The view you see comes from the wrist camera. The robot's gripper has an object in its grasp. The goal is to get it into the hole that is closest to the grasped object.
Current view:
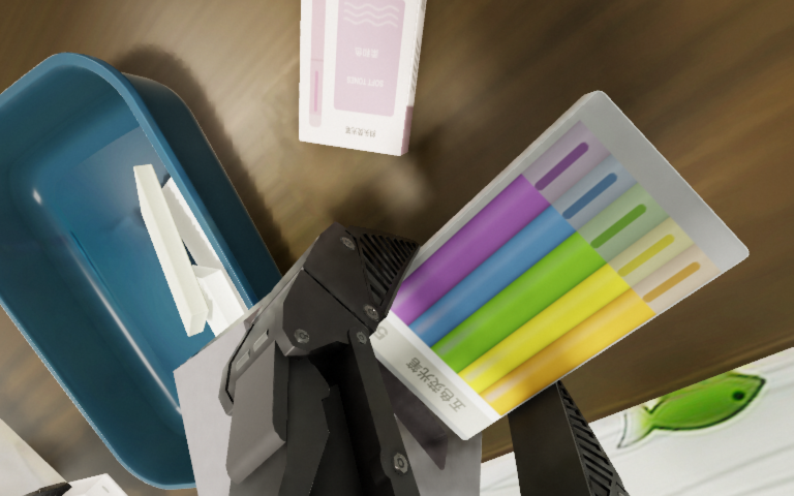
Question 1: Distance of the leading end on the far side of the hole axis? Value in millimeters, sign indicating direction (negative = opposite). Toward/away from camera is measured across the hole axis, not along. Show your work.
Leading end at (406, 376), hole at (395, 391)
Gap along the axis ≈ 9.3 mm
Pushed straight in, it lands at (391, 383)
Its miss has a component of 0.9 px toward the camera
Scale that way ≈ 1.14 px/mm
Offset = 0.9 / 1.14 = 0.8 mm
So: -0.8

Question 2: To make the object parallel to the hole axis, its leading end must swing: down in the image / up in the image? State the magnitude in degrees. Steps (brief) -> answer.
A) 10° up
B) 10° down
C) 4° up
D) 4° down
Leading end at (406, 376)
50 mm back along its center line: (485, 314)
If it were straight, that would be at (497, 331)
The difference has a component of 21.2 px up in the image
At about 2.43 px/mm, that's 21.2 / 2.43 = 8.7 mm
Its back end leans asin(8.7 / 50) = 10° that way, so its leading end points down in the image
So: A
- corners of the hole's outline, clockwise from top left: (349, 312), (448, 436), (443, 473), (331, 337)
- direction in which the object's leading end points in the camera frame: [-0.68, 0.65, 0.33]
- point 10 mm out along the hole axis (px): (411, 383)
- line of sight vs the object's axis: 59°
